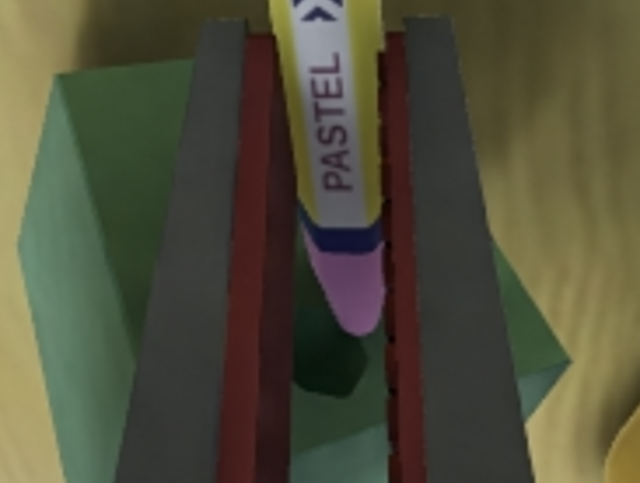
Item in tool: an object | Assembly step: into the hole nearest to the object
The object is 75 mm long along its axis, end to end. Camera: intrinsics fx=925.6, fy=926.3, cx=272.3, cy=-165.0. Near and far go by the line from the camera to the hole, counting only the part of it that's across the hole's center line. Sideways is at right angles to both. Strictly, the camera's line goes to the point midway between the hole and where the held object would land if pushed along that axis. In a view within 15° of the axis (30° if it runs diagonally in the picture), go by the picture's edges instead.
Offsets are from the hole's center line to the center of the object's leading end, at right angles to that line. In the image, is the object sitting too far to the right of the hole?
Yes
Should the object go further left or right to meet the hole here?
left
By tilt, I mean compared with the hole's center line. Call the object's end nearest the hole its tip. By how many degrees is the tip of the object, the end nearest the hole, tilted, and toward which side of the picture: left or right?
20° to the right
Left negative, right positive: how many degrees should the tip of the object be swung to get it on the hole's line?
-20°
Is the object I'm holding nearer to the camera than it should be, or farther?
It's farther than it should be.
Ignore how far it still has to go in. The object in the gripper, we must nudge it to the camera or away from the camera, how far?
To the camera, 4.5 mm.
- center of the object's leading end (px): (358, 318)
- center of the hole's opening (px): (323, 350)
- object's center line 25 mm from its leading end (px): (344, 183)
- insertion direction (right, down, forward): [-0.27, 0.83, 0.48]
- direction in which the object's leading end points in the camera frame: [0.11, 0.88, 0.47]
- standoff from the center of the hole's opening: 3.3 mm
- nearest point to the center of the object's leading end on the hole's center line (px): (331, 335)
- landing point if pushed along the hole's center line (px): (351, 333)
